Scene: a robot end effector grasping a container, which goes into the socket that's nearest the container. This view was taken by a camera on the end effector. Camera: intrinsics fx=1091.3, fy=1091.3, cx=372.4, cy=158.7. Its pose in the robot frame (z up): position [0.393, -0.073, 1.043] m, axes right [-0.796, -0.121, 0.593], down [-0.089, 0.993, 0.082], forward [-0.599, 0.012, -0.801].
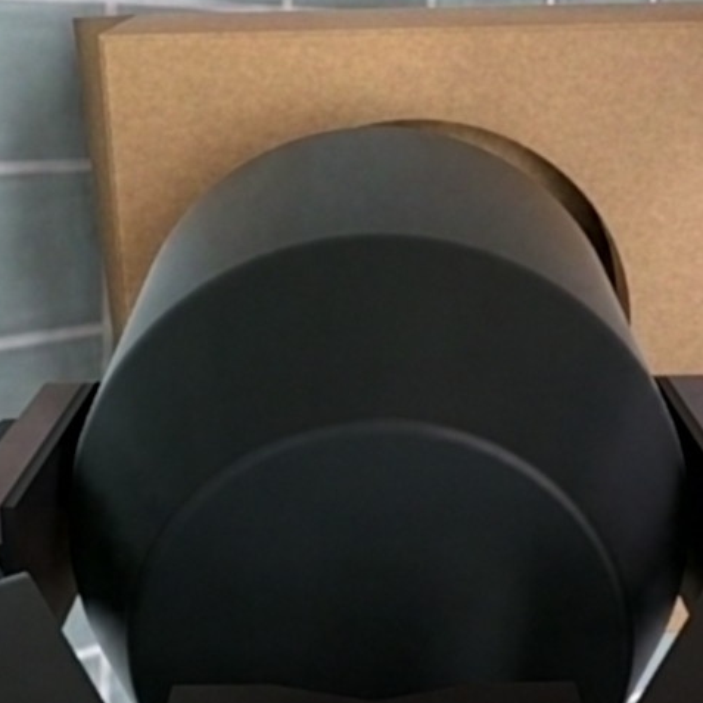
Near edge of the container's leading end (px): (362, 126)

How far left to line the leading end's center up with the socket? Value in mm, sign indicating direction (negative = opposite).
-6.8

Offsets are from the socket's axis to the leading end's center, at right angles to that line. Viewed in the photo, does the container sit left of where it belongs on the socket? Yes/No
Yes

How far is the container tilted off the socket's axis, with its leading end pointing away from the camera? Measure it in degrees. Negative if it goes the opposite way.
+1

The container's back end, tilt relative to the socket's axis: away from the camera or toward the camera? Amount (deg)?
Toward, 1°
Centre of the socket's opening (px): (415, 329)
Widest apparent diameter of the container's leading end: 487 px
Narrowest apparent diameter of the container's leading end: 453 px
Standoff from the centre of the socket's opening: 25.3 mm
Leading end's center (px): (376, 365)
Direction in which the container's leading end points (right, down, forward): [0.00, -0.22, 0.98]
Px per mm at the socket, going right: 5.5
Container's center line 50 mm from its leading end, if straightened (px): (379, 552)

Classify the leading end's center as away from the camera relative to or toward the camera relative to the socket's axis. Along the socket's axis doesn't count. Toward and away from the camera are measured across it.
Toward

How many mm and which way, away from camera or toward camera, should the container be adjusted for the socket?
5.1 mm away from the camera.
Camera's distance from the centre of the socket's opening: 20.0 cm

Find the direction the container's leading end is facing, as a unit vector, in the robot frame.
[-0.56, -0.21, -0.80]

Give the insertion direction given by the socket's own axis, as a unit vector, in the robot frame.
[-0.56, -0.23, -0.80]
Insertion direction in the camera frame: [0.00, -0.24, 0.97]
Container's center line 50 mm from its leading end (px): (379, 543)
